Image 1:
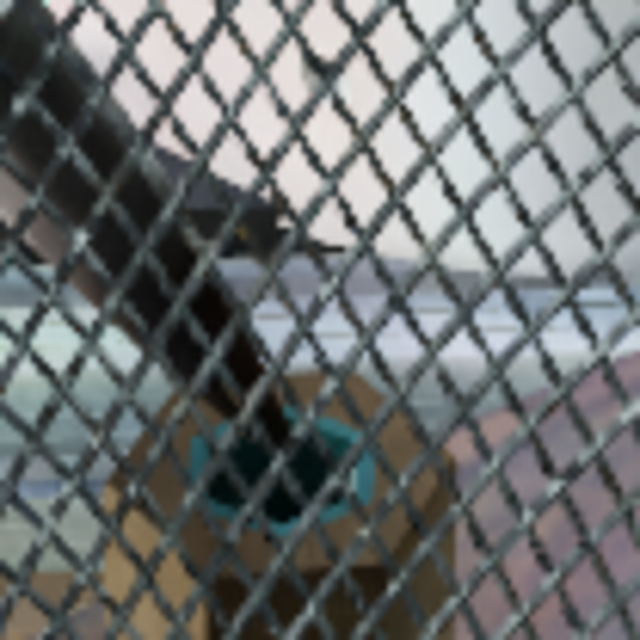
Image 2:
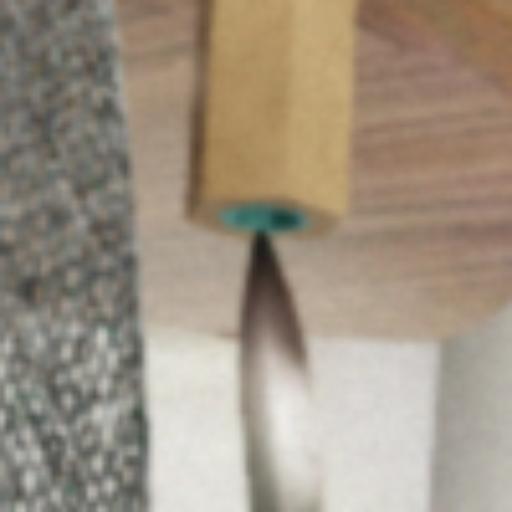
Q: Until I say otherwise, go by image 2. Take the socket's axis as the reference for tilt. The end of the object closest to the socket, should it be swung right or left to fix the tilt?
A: It should be swung right.

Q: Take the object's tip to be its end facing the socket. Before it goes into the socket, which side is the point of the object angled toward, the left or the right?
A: It's angled toward the left.

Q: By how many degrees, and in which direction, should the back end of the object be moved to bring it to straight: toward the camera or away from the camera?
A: 28°, away from the camera
